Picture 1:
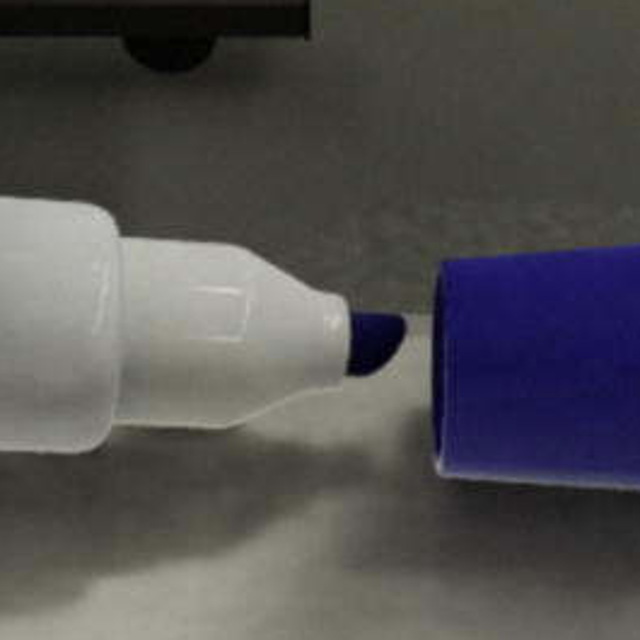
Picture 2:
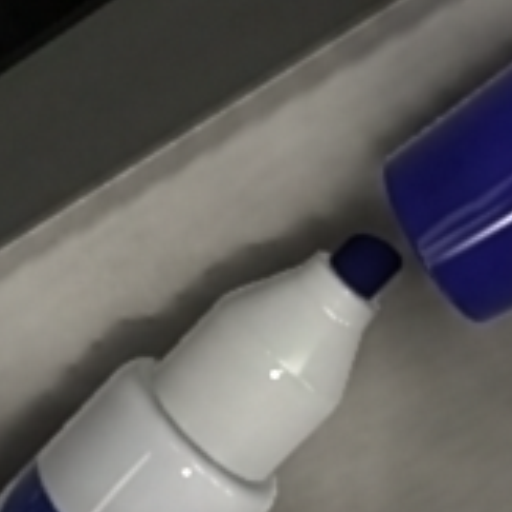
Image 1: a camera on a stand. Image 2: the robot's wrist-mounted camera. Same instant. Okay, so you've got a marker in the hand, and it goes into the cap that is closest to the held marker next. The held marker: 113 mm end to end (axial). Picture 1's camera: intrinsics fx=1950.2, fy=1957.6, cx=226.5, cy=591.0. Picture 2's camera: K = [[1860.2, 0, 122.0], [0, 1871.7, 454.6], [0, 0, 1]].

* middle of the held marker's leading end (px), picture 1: (402, 334)
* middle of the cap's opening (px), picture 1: (438, 369)
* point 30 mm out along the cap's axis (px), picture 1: (23, 371)
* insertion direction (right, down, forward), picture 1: [1.00, 0.00, -0.04]
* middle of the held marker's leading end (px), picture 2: (391, 242)
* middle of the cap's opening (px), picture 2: (435, 241)
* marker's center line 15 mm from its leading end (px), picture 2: (263, 373)
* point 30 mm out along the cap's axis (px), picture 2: (143, 419)
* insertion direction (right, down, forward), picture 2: [0.78, -0.47, -0.42]
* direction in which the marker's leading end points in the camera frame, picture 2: [0.66, -0.68, -0.33]
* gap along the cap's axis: 2.5 mm
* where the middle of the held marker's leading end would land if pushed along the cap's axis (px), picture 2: (418, 226)
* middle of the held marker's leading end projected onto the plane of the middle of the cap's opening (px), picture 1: (437, 334)
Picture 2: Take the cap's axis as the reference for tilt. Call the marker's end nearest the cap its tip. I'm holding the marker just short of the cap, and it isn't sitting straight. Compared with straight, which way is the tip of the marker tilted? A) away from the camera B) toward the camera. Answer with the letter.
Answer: A
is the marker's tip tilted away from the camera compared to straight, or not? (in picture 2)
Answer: yes
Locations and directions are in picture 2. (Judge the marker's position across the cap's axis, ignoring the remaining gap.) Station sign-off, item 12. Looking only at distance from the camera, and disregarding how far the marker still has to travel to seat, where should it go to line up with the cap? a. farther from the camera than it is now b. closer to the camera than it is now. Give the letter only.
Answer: a
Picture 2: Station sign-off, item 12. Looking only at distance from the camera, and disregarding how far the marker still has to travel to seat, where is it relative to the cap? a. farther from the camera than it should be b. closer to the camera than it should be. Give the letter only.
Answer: b
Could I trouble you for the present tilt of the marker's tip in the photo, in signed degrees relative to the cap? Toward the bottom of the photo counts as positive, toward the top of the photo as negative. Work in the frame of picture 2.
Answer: -14°
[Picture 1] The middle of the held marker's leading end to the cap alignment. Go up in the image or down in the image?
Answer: down
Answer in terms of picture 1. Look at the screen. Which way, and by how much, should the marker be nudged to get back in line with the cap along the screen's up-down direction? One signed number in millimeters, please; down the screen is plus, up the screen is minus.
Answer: +2.5 mm
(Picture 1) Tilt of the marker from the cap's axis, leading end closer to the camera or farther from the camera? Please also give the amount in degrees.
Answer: 15° farther
